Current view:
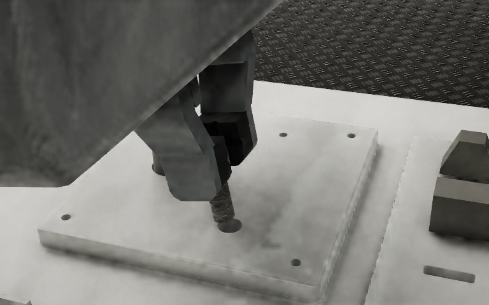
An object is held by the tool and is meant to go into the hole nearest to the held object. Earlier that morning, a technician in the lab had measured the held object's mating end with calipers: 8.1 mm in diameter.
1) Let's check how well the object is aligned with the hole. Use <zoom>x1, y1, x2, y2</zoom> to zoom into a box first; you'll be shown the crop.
<zoom>170, 170, 270, 270</zoom>
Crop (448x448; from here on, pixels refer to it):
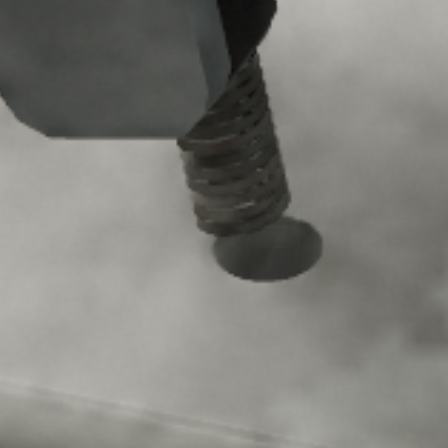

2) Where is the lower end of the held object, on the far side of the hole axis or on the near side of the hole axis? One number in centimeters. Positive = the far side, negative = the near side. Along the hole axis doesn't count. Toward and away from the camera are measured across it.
0.3

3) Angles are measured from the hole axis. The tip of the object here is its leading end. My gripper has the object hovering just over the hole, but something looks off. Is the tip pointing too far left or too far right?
Too far right.

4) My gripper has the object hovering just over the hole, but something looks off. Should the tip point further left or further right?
Further left.

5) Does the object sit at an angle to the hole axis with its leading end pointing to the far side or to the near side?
Near side

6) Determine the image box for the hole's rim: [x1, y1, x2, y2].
[214, 214, 321, 280]

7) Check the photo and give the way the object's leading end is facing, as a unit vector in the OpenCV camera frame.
[0.19, 0.89, 0.41]

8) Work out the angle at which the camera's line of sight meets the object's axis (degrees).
61

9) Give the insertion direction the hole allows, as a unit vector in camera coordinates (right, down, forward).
[0.03, 0.85, 0.52]

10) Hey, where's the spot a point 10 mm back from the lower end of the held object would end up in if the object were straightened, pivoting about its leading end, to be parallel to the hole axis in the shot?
(238, 114)

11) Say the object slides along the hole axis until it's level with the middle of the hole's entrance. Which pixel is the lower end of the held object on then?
(244, 226)

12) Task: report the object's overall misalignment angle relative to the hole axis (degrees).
11
